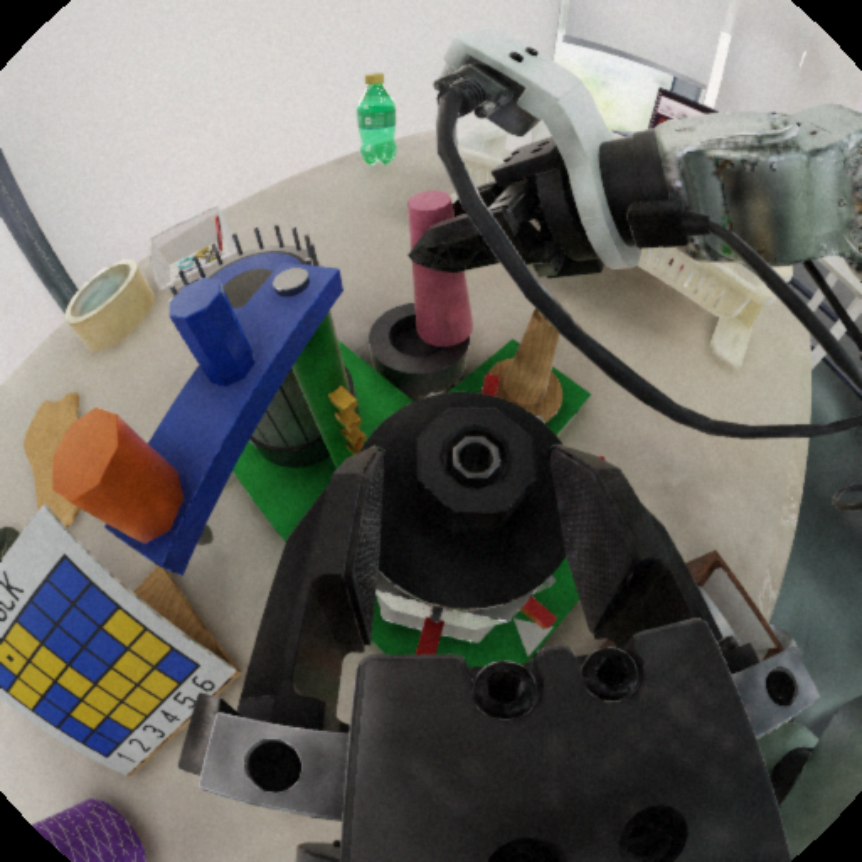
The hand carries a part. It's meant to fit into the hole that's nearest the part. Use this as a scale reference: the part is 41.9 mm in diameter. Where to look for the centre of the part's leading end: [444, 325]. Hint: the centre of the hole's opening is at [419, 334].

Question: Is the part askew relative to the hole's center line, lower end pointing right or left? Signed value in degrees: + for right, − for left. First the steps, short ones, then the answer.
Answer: Lower end at [444, 325]
50 mm back along its center line: [438, 272]
If it were straight, that would be at [447, 270]
The difference has a component of 9.3 px left
At about 1.56 px/mm, that's 9.3 / 1.56 = 6.0 mm
Its top leans asin(6.0 / 50) = 7° that way, so its lower end points right
Final answer: 7
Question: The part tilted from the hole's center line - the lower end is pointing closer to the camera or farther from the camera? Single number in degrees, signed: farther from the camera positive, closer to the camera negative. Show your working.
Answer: If it were straight, the part would be seen about 47° from end-on
It's seen about 44° from end-on
Its top leans 47 - 44 = 3° closer to the camera, so its lower end points farther from the camera
Final answer: 3
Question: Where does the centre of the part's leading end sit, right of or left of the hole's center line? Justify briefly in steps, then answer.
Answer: Lower end at [444, 325], hole at [419, 334]
Gap along the axis ≈ 7.2 mm
Pushed straight in, it lands at [444, 332]
Its miss has a component of 25.4 px right
Scale that way ≈ 1.34 px/mm
Offset = 25.4 / 1.34 = 19.0 mm
Final answer: right
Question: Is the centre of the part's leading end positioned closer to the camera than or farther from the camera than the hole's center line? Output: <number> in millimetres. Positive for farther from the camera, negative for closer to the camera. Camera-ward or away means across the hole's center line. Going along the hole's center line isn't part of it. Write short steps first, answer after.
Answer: Lower end at [444, 325], hole at [419, 334]
Gap along the axis ≈ 7.2 mm
Pushed straight in, it lands at [444, 332]
Its miss has a component of 2.7 px farther from the camera
Scale that way ≈ 0.94 px/mm
Offset = 2.7 / 0.94 = 2.9 mm
Final answer: 2.9
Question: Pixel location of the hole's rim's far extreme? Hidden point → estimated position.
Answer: [420, 314]
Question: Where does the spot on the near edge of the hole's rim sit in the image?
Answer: [418, 356]
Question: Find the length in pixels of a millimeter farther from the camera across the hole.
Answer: 0.9
